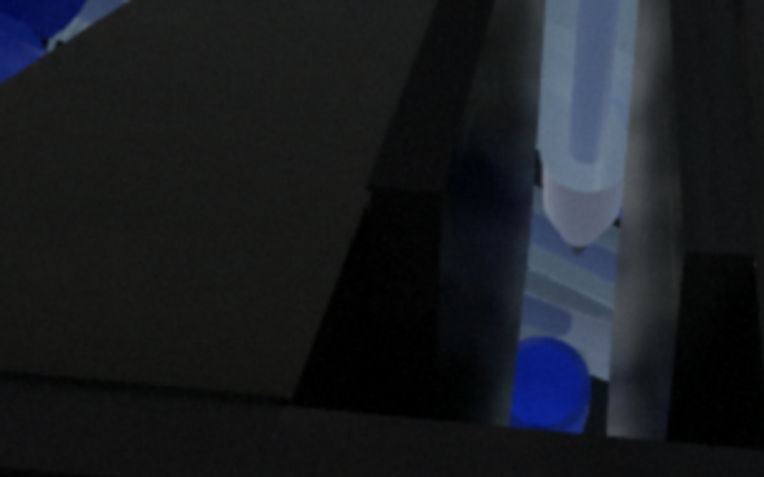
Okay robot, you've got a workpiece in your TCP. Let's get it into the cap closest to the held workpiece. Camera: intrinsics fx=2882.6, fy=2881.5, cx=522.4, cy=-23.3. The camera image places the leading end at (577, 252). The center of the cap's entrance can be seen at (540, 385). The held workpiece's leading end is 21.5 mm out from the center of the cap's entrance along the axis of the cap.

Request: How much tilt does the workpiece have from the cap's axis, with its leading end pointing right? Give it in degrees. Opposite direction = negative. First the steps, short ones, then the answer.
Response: Leading end at (577, 252)
30 mm back along its center line: (589, 122)
If it were straight, that would be at (596, 156)
The difference has a component of 6.9 px left
At about 13.09 px/mm, that's 6.9 / 13.09 = 0.5 mm
Its top leans asin(0.5 / 30) = 1° that way, so its leading end points right
Final answer: 1
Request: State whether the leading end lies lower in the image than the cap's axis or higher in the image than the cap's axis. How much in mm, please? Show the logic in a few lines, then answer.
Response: Leading end at (577, 252), cap at (540, 385)
Gap along the axis ≈ 21.5 mm
Pushed straight in, it lands at (566, 309)
Its miss has a component of 76.2 px up in the image
Scale that way ≈ 10.64 px/mm
Offset = 76.2 / 10.64 = 7.2 mm
Final answer: higher, 7.2 mm
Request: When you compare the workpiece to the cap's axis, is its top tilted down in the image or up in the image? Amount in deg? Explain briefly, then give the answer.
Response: Leading end at (577, 252)
30 mm back along its center line: (589, 122)
If it were straight, that would be at (596, 156)
The difference has a component of 34.2 px up in the image
At about 12.59 px/mm, that's 34.2 / 12.59 = 2.7 mm
Its top leans asin(2.7 / 30) = 5° that way, so its leading end points down in the image
Final answer: up, 5°
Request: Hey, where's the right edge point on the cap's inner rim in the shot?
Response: (582, 385)
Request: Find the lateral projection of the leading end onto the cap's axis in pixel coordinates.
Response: (549, 334)
